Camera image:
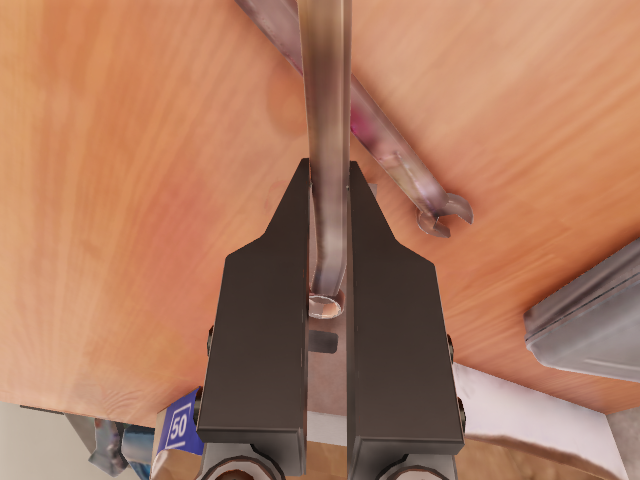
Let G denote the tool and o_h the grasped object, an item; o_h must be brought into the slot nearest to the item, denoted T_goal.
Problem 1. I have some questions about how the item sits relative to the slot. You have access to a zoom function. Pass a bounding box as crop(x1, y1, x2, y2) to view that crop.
crop(200, 200, 400, 400)
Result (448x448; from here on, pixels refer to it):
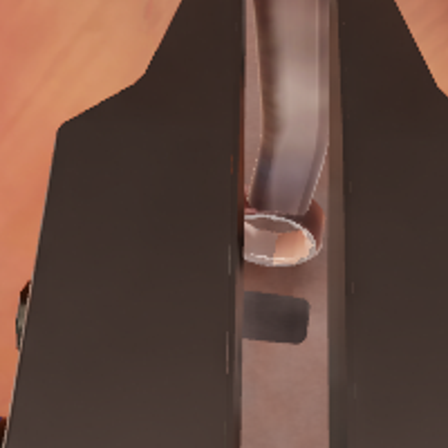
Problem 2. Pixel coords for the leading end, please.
(272,252)
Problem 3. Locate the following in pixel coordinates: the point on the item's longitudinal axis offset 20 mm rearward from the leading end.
(268,173)
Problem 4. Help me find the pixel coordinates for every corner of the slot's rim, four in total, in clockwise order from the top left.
(202,285), (311,298), (305,346), (193,332)
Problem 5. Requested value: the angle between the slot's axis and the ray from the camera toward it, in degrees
26
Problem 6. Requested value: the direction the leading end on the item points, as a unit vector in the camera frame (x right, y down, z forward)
[0.03, 0.62, 0.78]
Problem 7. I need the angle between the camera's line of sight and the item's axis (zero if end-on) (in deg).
29
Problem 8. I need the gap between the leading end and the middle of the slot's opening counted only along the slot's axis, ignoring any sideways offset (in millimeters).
11
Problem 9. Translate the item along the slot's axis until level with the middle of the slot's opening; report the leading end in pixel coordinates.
(274,288)
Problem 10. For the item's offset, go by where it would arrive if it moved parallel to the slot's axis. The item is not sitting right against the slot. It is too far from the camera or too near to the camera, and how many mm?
Too far from the camera, by 4 mm.
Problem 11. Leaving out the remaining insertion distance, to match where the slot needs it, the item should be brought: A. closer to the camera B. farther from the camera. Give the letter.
A
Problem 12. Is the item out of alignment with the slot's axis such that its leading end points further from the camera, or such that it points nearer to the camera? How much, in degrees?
0°
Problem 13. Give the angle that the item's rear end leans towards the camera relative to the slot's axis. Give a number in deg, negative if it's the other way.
0
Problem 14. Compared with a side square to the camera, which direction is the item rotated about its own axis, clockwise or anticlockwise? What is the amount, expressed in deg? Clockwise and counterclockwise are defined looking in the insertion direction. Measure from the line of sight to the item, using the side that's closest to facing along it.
11° clockwise
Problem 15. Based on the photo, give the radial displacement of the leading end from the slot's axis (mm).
5
